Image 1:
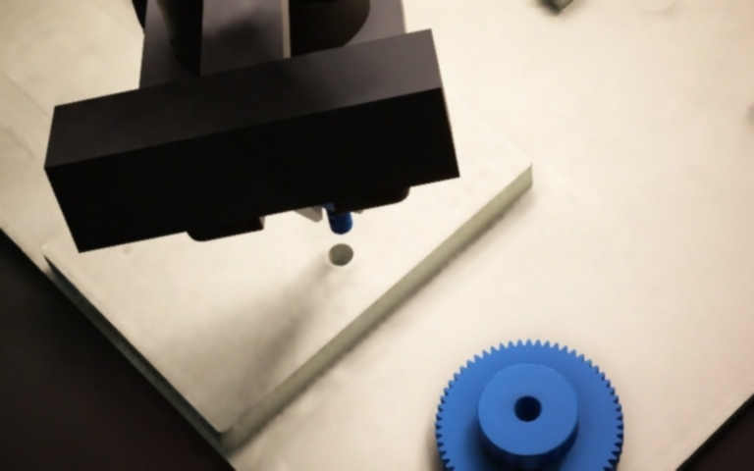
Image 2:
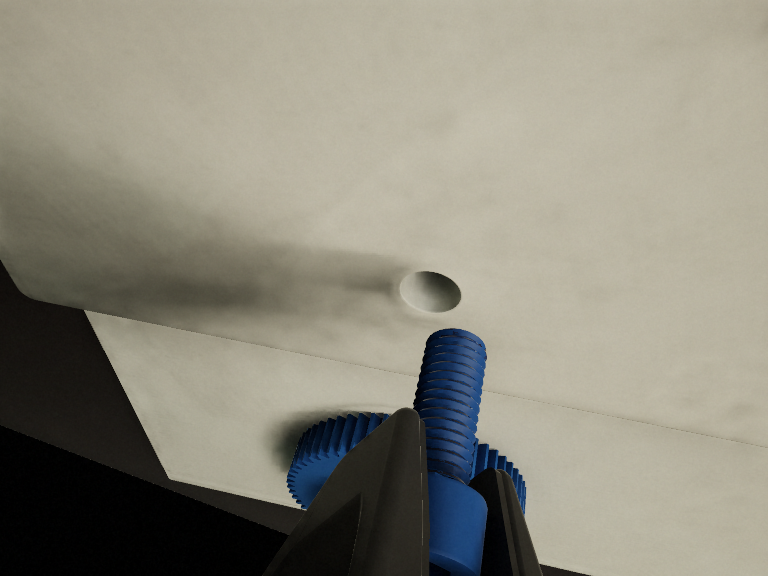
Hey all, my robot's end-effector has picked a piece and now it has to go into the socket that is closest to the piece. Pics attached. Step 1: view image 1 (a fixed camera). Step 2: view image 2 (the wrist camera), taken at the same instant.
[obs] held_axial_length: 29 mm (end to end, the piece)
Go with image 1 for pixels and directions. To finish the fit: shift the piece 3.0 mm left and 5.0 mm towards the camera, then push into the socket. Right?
Yes. It's already straight, so go ahead.
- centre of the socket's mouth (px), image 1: (340, 254)
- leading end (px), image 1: (341, 225)
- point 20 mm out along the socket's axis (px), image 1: (332, 225)
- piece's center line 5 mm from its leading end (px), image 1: (339, 217)
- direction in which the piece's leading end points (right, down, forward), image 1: [0.10, 0.49, 0.86]
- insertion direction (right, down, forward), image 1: [0.12, 0.51, 0.85]
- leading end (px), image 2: (456, 347)
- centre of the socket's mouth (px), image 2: (430, 293)
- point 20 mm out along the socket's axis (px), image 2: (404, 410)
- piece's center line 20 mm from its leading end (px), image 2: (431, 491)
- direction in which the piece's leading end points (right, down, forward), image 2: [0.21, -0.76, 0.62]
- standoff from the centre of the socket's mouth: 10.8 mm
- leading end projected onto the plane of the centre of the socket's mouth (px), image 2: (466, 286)
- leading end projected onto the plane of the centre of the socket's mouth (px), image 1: (345, 240)
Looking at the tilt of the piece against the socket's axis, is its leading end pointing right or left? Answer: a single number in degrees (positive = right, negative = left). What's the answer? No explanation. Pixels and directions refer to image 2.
0
